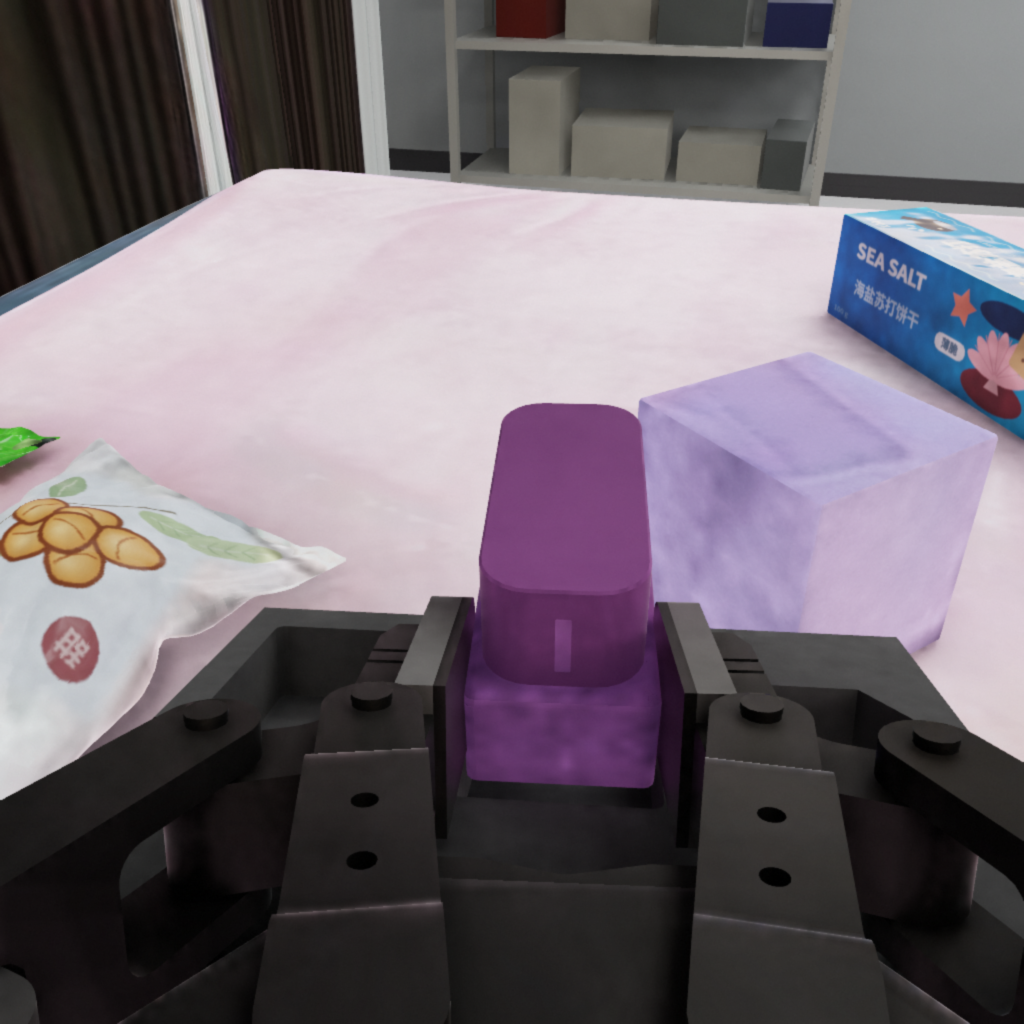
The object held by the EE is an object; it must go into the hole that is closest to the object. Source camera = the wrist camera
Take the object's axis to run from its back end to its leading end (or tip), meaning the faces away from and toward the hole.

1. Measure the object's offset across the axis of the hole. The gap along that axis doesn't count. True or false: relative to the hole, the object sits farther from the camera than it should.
True
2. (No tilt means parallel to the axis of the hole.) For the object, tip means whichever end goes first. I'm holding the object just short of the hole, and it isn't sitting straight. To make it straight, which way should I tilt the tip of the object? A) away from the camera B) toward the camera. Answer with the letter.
B
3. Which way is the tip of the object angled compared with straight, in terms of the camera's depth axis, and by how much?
Away from the camera, 20°
